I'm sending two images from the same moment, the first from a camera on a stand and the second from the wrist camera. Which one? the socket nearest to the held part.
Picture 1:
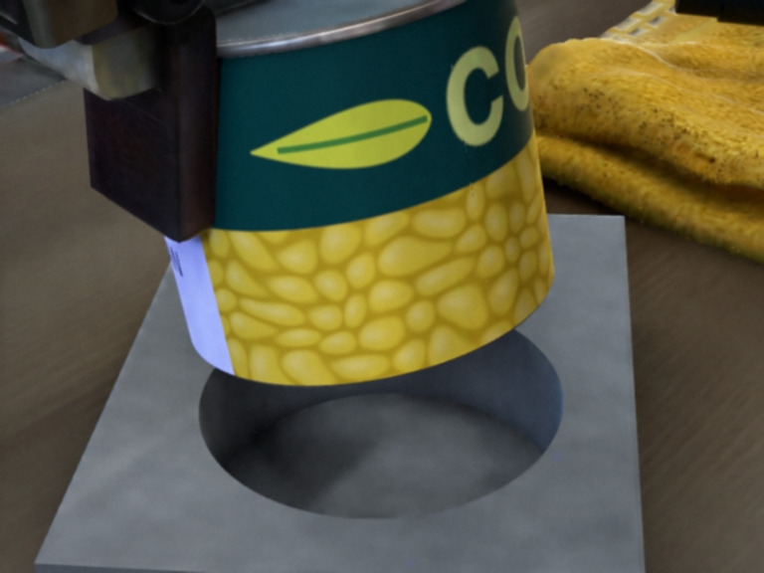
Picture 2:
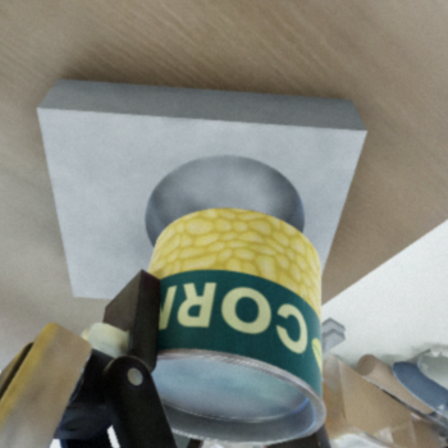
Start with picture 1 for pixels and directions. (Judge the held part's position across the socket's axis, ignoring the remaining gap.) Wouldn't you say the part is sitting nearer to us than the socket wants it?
Yes
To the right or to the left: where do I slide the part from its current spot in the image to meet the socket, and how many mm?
To the right, 1 mm
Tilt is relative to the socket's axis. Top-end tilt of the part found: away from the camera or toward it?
The top end is tilted 8° away from the camera.
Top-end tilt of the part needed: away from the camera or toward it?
The top end needs tilting 8° toward the camera.
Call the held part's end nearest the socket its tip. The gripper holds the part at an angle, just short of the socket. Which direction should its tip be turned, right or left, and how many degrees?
Left, 8 degrees
